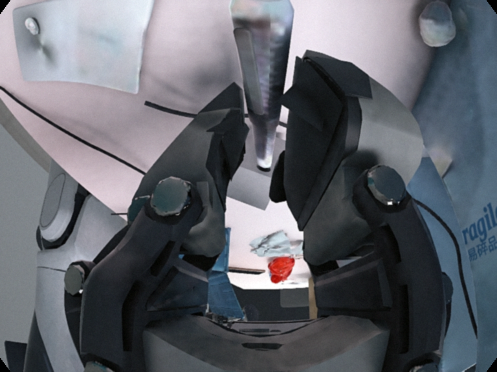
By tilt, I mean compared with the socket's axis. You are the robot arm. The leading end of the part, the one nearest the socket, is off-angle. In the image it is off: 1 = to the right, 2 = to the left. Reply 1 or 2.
1

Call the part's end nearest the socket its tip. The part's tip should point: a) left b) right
a

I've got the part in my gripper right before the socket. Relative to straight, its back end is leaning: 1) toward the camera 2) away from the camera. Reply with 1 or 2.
1

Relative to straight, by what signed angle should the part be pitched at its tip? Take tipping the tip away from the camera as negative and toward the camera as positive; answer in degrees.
+28.4°
